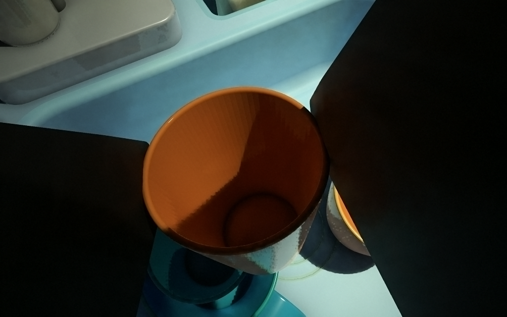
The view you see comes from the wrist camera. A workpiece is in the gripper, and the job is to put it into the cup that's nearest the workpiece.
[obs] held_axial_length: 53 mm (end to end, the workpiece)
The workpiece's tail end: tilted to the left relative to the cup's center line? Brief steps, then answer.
Lower end at (262, 231)
50 mm back along its center line: (234, 163)
If it were straight, that would be at (277, 187)
The difference has a component of 43.0 px to the left
At about 4.63 px/mm, that's 43.0 / 4.63 = 9.3 mm
Its tail end leans asin(9.3 / 50) = 11° that way, so its lower end points to the right
Answer: Yes
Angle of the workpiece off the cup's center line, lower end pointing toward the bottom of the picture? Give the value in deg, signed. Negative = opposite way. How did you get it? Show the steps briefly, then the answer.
Lower end at (262, 231)
50 mm back along its center line: (234, 163)
If it were straight, that would be at (277, 187)
The difference has a component of 25.7 px toward the top of the picture
At about 4.34 px/mm, that's 25.7 / 4.34 = 5.9 mm
Its tail end leans asin(5.9 / 50) = 7° that way, so its lower end points toward the bottom of the picture
Answer: 7
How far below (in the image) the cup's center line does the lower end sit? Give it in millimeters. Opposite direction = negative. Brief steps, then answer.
Lower end at (262, 231), cup at (199, 243)
Gap along the axis ≈ 6.4 mm
Pushed straight in, it lands at (260, 234)
Its miss has a component of 9.2 px toward the top of the picture
Scale that way ≈ 2.72 px/mm
Offset = 9.2 / 2.72 = 3.4 mm
Answer: -3.4
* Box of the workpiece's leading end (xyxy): [221, 192, 304, 275]
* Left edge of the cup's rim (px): (147, 242)
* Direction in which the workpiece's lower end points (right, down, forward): [0.15, 0.50, 0.85]
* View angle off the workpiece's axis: 18°
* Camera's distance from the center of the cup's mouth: 12.0 cm
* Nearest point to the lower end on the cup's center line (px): (197, 240)
